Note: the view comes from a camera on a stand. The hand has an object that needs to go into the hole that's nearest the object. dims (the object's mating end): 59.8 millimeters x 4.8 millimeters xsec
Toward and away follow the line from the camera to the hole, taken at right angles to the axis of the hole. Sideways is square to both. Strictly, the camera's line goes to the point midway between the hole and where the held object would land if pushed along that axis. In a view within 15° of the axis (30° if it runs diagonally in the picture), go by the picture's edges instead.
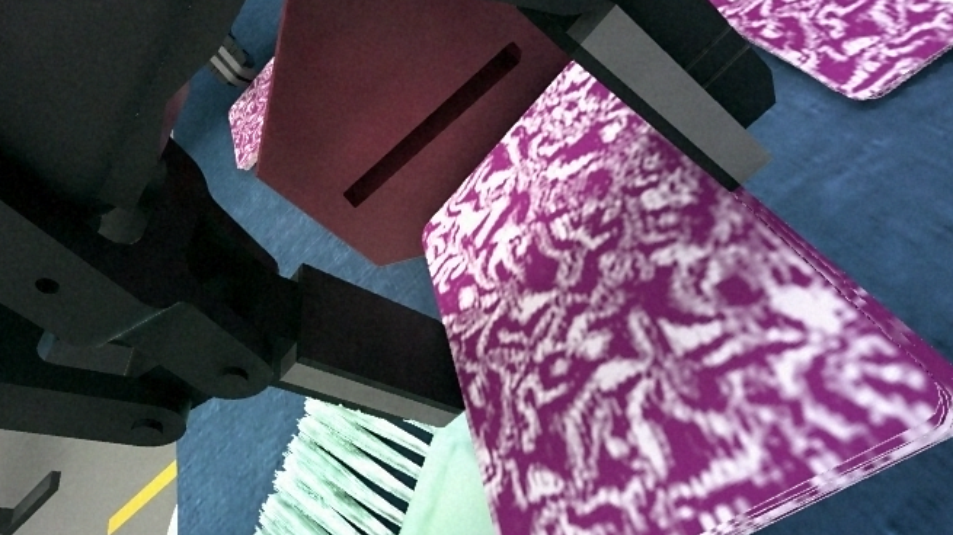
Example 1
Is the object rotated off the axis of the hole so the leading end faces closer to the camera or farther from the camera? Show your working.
If it were straight, the object would be seen about 32° from end-on
It's seen about 35° from end-on
Its rear end leans 35 - 32 = 3° farther from the camera, so its leading end points closer to the camera
So: closer
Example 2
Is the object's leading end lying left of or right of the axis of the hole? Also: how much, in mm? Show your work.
Leading end at (496, 154), hole at (427, 130)
Gap along the axis ≈ 15.4 mm
Pushed straight in, it lands at (481, 128)
Its miss has a component of 49.5 px right
Scale that way ≈ 3.81 px/mm
Offset = 49.5 / 3.81 = 13.0 mm
So: right, 13.0 mm
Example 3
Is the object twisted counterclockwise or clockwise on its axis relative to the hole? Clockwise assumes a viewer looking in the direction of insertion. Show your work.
Across its leading end, its midline runs from (427, 233) to (580, 59)
Matched to the hole, that would run from (412, 223) to (595, 75)
So it's rolled about 12° counterclockwise
So: counterclockwise
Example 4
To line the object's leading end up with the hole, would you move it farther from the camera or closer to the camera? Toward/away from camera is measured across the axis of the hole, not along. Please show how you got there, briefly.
Leading end at (496, 154), hole at (427, 130)
Gap along the axis ≈ 15.4 mm
Pushed straight in, it lands at (481, 128)
Its miss has a component of 22.9 px farther from the camera
Scale that way ≈ 3.35 px/mm
Offset = 22.9 / 3.35 = 6.8 mm
So: closer
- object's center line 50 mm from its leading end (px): (577, 302)
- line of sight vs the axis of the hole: 26°
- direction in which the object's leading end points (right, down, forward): [-0.12, -0.60, 0.79]
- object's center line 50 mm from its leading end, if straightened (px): (577, 291)
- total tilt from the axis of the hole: 3°
